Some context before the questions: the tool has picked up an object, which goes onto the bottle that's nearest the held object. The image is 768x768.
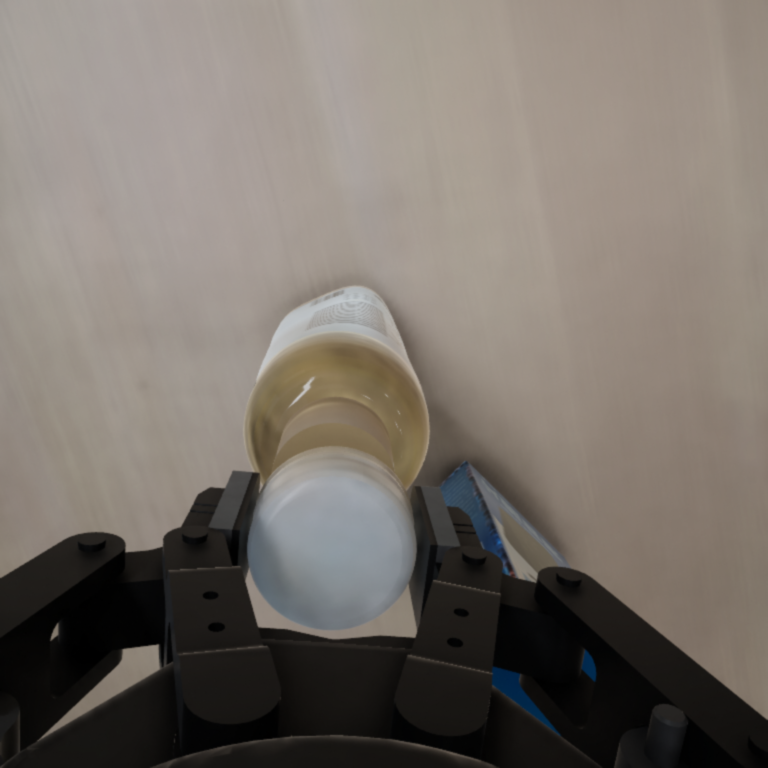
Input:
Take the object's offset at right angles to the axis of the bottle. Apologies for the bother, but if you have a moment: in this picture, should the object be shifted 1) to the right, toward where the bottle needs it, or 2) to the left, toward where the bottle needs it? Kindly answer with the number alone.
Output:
2
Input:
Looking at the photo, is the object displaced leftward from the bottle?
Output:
No
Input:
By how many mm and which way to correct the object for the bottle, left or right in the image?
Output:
0.8 mm left
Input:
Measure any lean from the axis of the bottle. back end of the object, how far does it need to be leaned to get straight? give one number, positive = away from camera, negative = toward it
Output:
+5.2°
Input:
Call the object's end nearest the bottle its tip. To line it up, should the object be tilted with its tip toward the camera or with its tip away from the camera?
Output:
Tilt it 5.2° with its tip toward the camera.
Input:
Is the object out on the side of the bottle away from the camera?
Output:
Yes
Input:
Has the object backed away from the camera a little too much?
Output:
Yes
